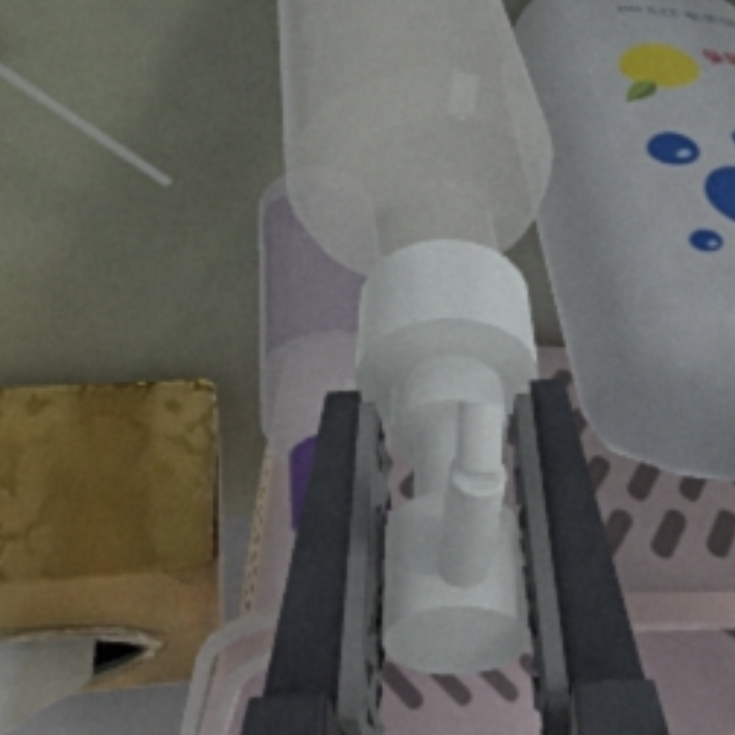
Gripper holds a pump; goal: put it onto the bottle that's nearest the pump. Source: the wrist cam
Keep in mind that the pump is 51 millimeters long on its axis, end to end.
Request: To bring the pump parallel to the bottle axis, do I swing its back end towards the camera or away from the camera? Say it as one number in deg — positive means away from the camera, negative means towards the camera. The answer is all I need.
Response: 9
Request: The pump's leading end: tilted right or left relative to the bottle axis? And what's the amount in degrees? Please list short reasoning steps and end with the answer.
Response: Leading end at x=444, y=300
50 mm back along its center line: x=459, y=629
If it were straight, that would be at x=513, y=651
The difference has a component of 47.2 px left
At about 9.31 px/mm, that's 47.2 / 9.31 = 5.1 mm
Its back end leans asin(5.1 / 50) = 6° that way, so its leading end points right
Answer: right, 6°
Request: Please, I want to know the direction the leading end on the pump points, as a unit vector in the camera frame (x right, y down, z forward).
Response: [-0.03, -0.60, 0.80]
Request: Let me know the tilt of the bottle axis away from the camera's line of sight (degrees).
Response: 47°
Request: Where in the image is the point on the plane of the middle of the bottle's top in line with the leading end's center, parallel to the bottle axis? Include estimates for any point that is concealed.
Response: x=430, y=231
